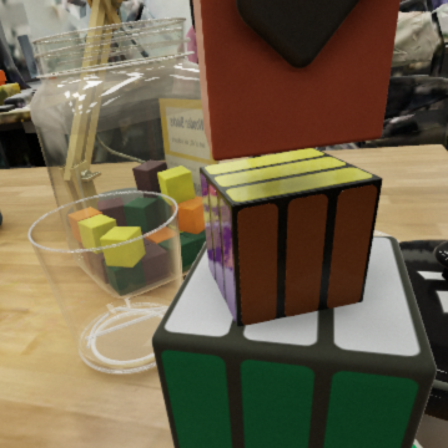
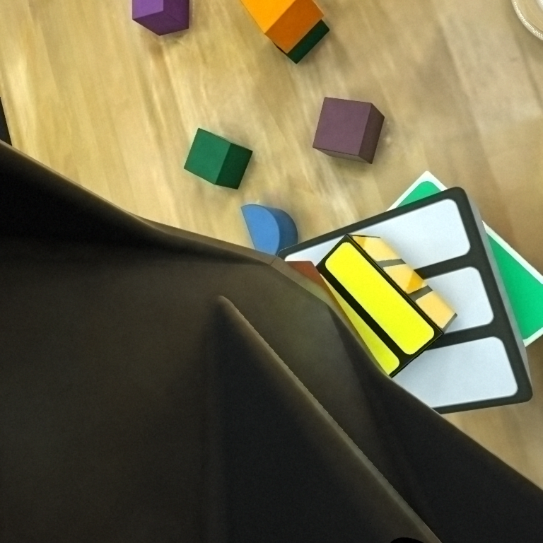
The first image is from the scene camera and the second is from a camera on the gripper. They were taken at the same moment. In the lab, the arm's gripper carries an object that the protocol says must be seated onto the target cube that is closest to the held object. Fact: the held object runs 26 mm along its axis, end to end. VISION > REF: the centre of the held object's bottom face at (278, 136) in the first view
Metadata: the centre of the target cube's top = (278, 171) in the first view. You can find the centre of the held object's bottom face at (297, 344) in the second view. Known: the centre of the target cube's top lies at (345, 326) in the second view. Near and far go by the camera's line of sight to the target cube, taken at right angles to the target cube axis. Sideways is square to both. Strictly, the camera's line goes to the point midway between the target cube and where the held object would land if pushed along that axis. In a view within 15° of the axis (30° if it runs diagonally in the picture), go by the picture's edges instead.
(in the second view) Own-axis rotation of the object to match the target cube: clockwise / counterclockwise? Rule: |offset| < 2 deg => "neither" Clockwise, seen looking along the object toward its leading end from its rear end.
counterclockwise

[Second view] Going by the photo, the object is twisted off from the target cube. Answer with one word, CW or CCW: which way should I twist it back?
CCW

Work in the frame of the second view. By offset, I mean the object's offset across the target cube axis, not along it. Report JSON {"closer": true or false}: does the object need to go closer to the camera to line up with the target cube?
{"closer": true}

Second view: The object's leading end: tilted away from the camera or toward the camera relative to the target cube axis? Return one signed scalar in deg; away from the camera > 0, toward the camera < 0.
1
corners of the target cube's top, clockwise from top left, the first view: (198, 166), (313, 146), (384, 177), (231, 205)
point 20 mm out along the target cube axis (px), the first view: (280, 60)
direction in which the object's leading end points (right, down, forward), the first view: [0.13, 0.84, 0.52]
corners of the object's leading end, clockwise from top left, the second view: (224, 324), (311, 259), (383, 368), (284, 427)
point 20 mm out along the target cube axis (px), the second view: (310, 343)
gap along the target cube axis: 8.6 mm
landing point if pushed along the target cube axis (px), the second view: (313, 337)
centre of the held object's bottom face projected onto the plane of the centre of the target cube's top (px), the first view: (277, 183)
